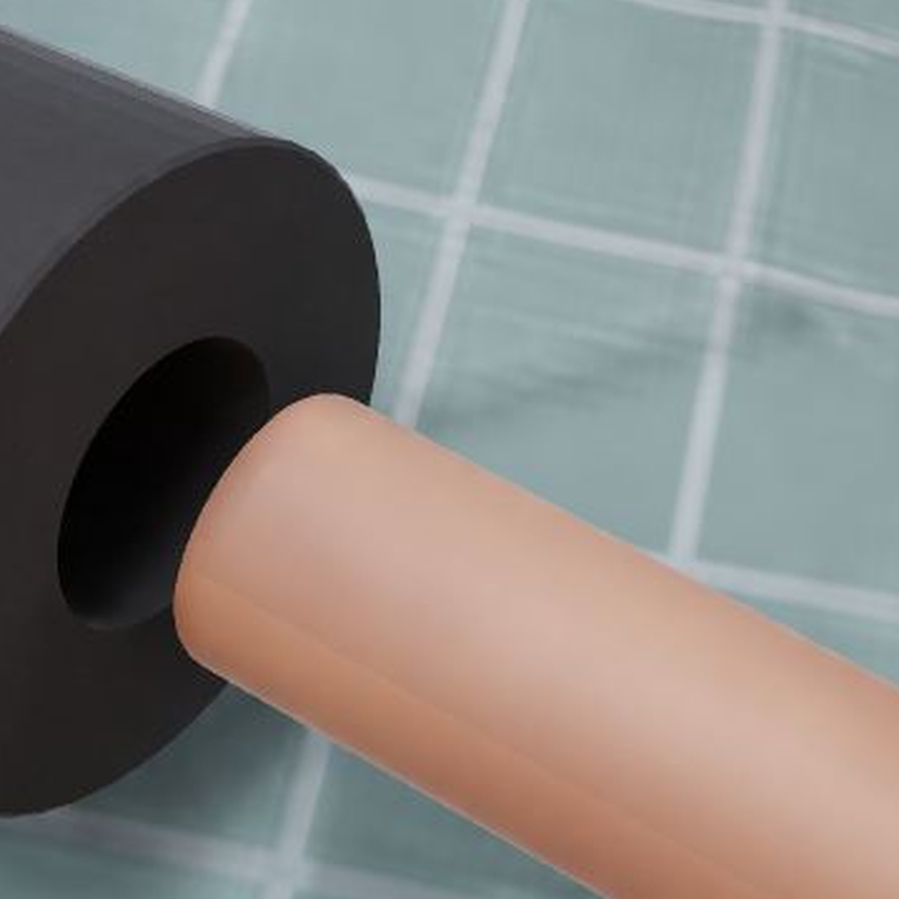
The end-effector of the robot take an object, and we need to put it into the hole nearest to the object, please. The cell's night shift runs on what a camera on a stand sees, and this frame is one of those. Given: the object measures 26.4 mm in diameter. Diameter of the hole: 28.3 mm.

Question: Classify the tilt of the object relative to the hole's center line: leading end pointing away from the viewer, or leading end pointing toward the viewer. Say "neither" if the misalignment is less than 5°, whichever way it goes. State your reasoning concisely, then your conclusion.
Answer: If it were straight, the object would be seen about 61° from end-on
It's seen about 70° from end-on
Its tail end leans 70 - 61 = 9° away from the viewer, so its leading end points toward the viewer
Answer: Toward
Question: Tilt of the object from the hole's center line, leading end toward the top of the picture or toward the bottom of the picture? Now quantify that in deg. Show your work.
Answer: Leading end at [247, 513]
50 mm back along its center line: [751, 791]
If it were straight, that would be at [748, 764]
The difference has a component of 23.4 px toward the bottom of the picture
At about 12.66 px/mm, that's 23.4 / 12.66 = 1.8 mm
Its tail end leans asin(1.8 / 50) = 2° that way, so its leading end points toward the top of the picture
Answer: 2° up
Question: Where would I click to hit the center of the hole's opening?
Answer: [170, 483]
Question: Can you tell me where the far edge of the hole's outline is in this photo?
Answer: [239, 518]
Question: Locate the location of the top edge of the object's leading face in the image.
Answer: [317, 391]
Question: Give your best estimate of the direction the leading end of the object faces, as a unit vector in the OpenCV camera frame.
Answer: [-0.87, -0.43, 0.24]
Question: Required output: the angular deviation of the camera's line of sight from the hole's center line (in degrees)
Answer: 59
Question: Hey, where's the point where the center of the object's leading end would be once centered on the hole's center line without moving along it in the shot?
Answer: [242, 520]
